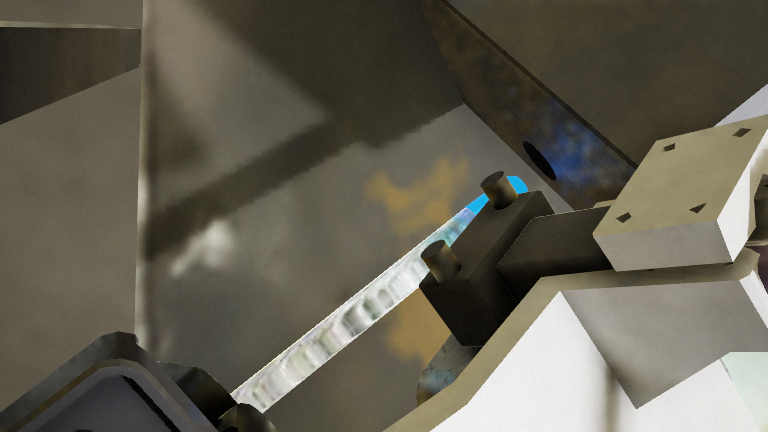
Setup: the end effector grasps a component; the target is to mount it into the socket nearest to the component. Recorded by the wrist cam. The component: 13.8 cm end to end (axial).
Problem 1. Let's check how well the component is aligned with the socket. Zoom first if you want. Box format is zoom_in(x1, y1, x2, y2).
zoom_in(450, 120, 610, 280)
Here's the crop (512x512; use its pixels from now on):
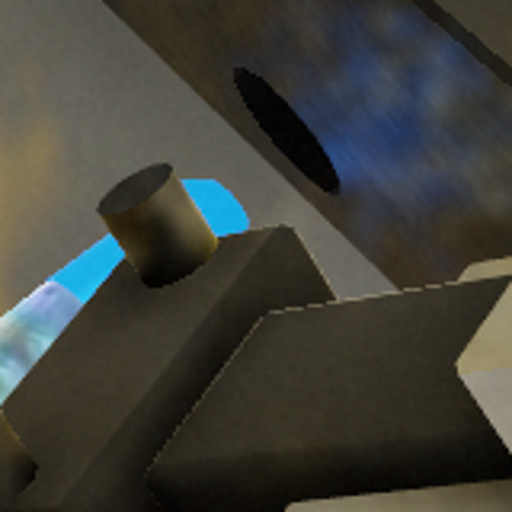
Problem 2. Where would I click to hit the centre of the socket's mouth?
x=286, y=130
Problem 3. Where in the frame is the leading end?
x=227, y=204
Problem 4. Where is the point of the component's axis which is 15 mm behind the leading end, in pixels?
x=80, y=321
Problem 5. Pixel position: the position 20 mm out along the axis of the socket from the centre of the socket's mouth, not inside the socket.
x=83, y=291
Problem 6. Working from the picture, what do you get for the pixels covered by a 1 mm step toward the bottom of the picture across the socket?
13.0
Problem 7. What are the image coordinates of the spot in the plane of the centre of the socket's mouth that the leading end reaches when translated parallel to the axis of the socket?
x=293, y=151
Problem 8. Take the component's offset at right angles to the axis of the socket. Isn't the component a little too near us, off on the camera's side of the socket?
No
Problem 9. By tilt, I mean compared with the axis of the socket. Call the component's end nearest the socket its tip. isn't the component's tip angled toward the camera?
no
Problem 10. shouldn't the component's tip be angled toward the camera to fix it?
yes
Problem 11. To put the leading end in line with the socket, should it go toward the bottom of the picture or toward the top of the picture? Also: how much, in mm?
1.6 mm up
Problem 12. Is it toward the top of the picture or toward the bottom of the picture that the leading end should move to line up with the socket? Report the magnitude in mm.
1.6 mm up
